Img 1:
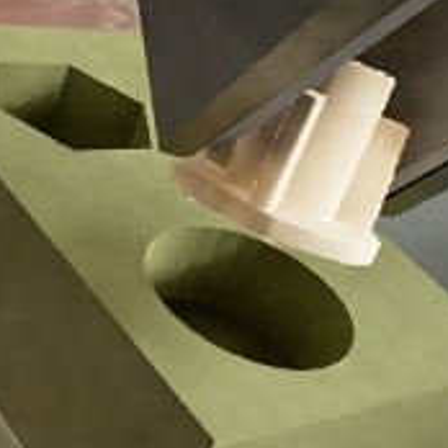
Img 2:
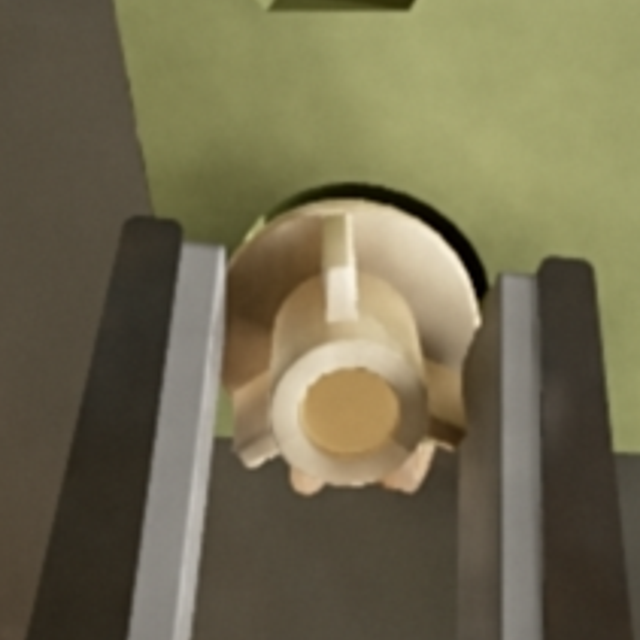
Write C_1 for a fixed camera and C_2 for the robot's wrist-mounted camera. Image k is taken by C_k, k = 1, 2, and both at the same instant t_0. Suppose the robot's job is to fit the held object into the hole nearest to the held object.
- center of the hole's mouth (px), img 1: [250, 293]
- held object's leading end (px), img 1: [268, 217]
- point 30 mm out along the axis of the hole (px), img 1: [370, 53]
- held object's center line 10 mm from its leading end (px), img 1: [306, 132]
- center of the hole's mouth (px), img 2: [363, 297]
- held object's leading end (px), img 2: [344, 326]
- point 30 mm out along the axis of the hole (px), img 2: [297, 504]
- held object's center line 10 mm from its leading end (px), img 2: [346, 370]
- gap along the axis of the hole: 8.7 mm
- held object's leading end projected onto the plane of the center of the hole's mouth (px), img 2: [361, 276]
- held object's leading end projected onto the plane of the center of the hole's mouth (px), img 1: [237, 280]
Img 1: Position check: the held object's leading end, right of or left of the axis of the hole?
left
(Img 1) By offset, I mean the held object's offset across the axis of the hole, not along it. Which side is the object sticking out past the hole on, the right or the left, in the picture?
left
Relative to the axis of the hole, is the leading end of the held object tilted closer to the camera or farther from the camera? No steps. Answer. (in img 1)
closer
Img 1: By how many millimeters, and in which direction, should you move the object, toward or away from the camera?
1.4 mm toward the camera
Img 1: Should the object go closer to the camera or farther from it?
Closer
